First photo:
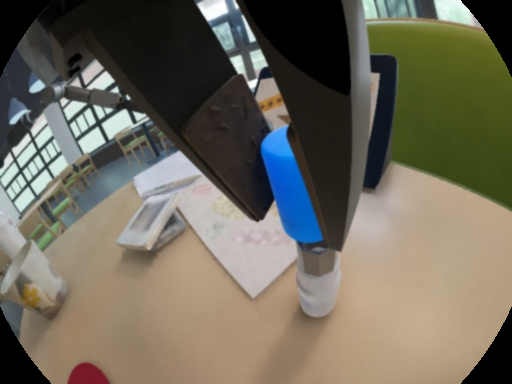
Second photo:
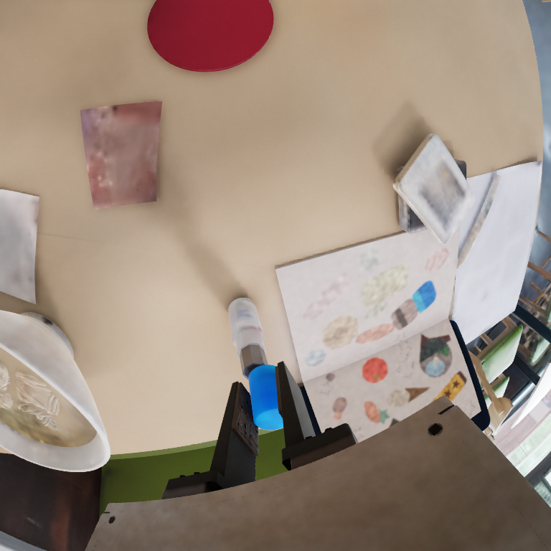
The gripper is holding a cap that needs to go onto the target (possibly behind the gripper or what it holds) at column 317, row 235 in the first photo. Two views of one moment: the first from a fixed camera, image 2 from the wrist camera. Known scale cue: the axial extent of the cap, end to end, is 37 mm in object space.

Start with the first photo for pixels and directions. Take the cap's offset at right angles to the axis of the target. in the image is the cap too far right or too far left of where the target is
too far left

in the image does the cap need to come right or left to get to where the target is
right

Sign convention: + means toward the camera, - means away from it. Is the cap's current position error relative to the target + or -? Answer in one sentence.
The error is -.

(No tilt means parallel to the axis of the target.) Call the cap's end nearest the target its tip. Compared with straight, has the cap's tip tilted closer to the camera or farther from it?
Farther from the camera.

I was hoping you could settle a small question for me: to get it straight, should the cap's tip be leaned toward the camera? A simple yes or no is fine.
Yes
